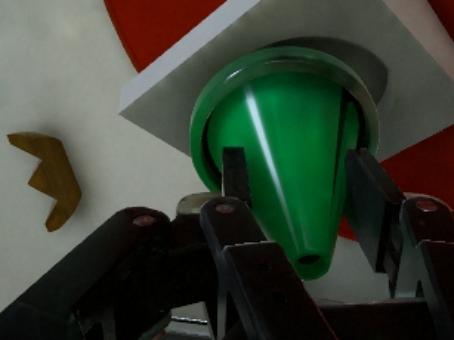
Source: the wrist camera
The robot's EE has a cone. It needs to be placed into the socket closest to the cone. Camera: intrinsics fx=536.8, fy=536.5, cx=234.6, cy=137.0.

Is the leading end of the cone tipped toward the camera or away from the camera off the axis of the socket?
away
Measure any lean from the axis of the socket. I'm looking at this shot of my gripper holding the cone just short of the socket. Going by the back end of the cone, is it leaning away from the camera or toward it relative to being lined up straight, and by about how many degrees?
Toward the camera, 16°
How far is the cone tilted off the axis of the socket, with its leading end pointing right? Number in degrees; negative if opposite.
-3
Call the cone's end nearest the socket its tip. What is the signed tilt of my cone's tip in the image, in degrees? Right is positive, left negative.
-3°
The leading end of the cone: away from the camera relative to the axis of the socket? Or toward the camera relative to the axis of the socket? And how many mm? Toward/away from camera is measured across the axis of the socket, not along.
away, 0.5 mm
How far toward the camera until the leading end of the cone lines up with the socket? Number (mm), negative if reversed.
0.5
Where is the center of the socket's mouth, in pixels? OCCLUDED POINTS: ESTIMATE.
[301, 109]
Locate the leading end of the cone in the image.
[282, 131]
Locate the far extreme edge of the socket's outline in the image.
[308, 164]
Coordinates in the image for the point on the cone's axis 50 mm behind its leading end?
[300, 219]
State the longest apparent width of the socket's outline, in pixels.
185 px
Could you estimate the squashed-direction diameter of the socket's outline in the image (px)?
127 px
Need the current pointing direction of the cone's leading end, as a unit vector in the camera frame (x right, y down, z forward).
[-0.04, -0.54, 0.84]
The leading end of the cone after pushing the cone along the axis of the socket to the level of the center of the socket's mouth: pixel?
[279, 113]
